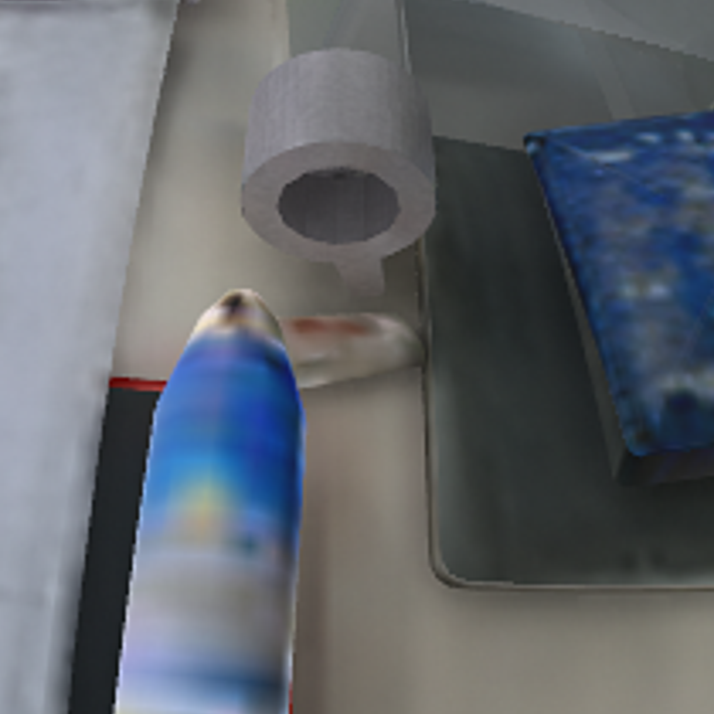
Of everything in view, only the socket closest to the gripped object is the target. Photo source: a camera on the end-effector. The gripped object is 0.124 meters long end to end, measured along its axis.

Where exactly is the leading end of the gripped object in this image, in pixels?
(243, 298)
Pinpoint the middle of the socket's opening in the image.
(338, 207)
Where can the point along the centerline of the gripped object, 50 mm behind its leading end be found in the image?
(212, 590)
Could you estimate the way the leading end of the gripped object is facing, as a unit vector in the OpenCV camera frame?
[0.07, -0.83, 0.56]
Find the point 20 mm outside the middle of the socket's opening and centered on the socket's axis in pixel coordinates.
(337, 289)
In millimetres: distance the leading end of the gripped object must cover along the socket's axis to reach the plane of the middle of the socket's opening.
31.4 mm
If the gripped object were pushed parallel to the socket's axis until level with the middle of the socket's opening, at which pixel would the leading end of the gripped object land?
(256, 160)
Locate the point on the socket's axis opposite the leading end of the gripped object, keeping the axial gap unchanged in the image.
(336, 341)
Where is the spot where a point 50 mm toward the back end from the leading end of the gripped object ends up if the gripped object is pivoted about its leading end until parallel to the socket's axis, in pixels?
(218, 590)
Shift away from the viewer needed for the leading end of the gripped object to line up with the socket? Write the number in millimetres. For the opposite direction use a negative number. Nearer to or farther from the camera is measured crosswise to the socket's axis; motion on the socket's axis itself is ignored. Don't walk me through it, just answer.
13.4
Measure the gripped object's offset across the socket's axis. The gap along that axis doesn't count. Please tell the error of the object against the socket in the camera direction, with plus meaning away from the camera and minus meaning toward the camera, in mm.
-13.4 mm
